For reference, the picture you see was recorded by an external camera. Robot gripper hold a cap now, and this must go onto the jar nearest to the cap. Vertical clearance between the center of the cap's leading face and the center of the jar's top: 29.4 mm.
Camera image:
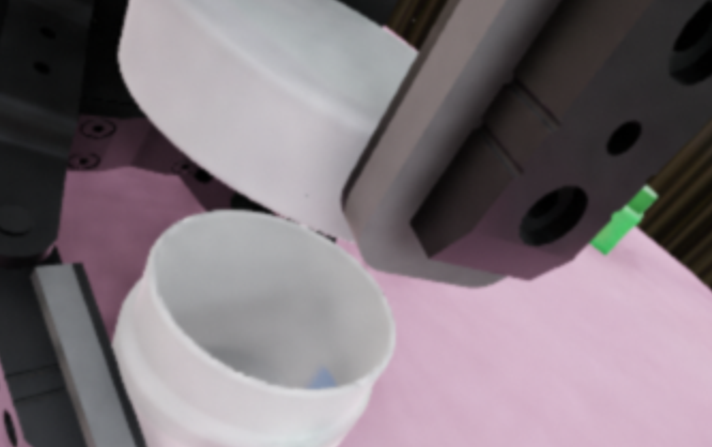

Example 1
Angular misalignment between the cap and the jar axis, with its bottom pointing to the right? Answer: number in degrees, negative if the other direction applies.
-0.4
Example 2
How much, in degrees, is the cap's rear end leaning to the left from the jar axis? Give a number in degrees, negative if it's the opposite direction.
-0.4
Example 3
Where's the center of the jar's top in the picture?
[288, 289]
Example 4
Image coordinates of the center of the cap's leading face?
[327, 136]
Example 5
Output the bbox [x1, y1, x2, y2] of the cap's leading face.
[117, 30, 475, 261]
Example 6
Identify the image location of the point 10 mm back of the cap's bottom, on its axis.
[356, 75]
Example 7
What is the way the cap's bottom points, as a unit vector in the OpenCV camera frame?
[-0.51, 0.69, 0.52]
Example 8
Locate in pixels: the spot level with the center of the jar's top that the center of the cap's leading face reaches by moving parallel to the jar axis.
[263, 273]
